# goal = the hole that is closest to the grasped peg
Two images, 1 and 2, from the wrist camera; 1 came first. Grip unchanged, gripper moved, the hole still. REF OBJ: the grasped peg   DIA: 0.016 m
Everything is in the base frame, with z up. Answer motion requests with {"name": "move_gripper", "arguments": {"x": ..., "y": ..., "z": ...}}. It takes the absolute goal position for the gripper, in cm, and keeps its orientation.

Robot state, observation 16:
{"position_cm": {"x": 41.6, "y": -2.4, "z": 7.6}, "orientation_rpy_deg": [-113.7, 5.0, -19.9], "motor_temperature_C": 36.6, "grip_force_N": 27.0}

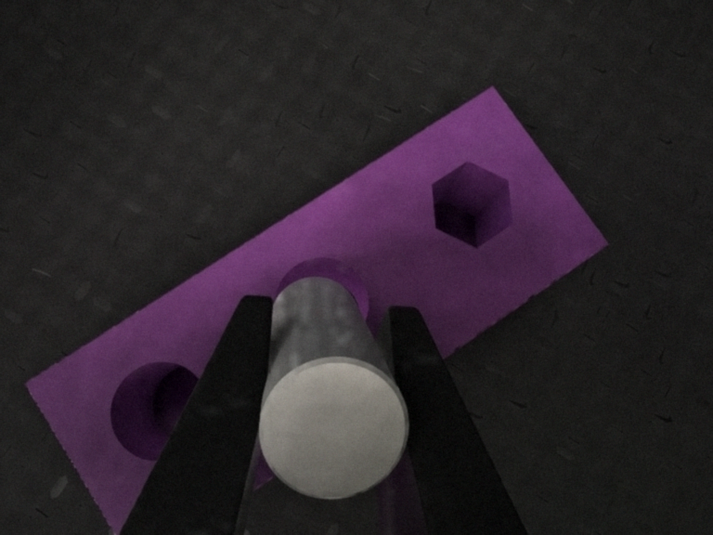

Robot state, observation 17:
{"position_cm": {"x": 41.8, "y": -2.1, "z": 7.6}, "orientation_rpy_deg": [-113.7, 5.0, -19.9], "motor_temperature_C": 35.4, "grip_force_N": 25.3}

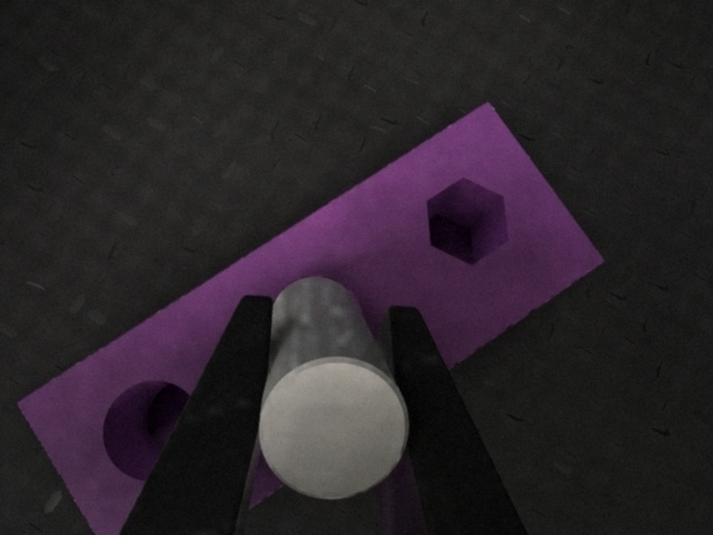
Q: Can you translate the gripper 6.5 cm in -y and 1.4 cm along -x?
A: {"name": "move_gripper", "arguments": {"x": 40.4, "y": -8.6, "z": 7.6}}
